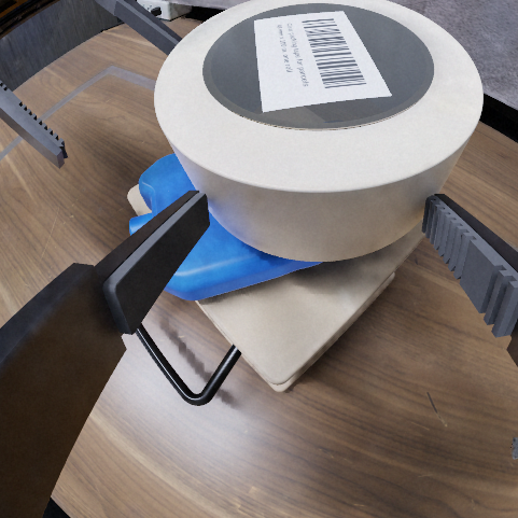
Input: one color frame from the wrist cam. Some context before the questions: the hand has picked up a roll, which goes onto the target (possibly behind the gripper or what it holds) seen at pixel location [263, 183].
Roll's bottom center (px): x=318, y=138
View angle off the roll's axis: 42°
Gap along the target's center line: 27.3 mm
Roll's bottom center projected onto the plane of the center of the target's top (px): x=312, y=176
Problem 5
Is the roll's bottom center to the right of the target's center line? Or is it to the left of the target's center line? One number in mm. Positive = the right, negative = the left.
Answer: 25.2
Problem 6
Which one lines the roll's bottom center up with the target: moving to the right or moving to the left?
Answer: Left
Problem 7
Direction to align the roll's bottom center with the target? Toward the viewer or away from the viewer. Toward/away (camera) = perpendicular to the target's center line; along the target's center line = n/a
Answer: Toward
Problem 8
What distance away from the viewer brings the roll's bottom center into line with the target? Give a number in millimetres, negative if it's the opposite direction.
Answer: -6.7
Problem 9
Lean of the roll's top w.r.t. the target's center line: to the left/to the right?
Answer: Left
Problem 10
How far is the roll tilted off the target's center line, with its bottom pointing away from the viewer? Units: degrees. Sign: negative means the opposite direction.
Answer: 6
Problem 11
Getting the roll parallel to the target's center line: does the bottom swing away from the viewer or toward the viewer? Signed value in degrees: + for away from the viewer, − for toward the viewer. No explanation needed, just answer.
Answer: -6
